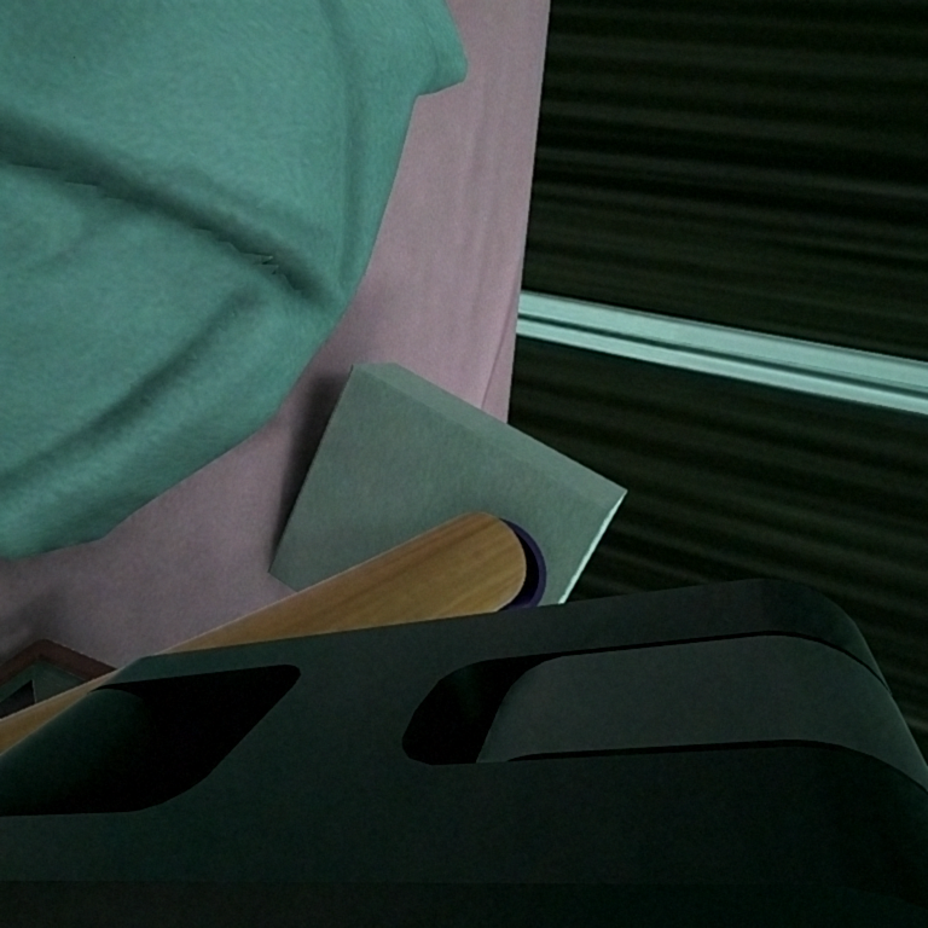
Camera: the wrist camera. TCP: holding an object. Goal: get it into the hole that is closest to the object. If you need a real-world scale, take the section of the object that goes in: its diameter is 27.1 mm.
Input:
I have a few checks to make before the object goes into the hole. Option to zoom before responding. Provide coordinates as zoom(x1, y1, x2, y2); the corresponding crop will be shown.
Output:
zoom(340, 400, 630, 690)
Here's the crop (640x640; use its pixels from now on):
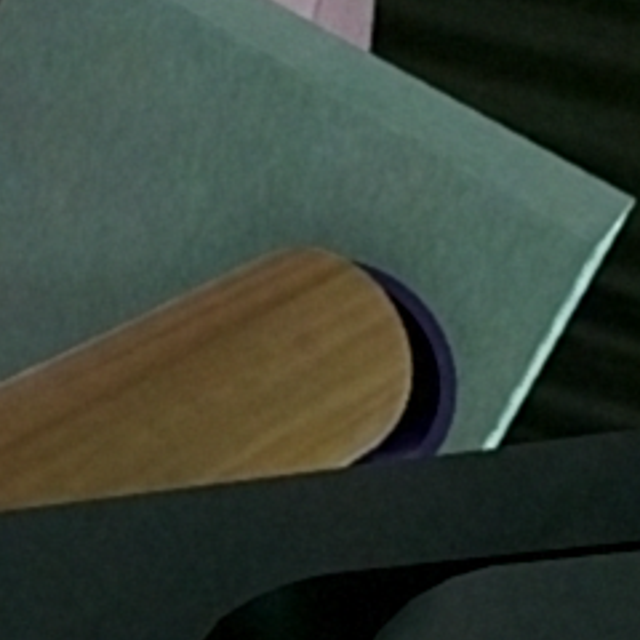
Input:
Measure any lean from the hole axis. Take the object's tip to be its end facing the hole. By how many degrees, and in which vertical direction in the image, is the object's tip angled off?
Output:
3° up
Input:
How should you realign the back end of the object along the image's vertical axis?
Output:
Tilt it up
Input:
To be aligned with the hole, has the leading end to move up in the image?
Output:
no
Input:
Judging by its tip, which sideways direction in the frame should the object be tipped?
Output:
Left
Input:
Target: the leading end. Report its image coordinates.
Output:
(319, 349)
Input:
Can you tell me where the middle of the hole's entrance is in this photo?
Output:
(338, 377)
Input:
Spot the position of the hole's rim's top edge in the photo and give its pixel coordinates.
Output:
(338, 275)
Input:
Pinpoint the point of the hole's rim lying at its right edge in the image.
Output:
(440, 389)
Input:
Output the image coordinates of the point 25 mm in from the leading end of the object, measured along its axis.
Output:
(208, 413)
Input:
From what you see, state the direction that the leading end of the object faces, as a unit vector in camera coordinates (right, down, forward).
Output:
[0.52, -0.18, 0.84]
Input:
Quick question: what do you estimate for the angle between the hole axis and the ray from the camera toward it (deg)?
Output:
25
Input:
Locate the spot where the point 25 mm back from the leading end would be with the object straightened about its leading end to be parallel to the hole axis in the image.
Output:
(247, 408)
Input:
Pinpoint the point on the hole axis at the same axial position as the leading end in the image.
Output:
(303, 409)
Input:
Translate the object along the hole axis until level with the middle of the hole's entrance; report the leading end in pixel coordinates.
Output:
(354, 320)
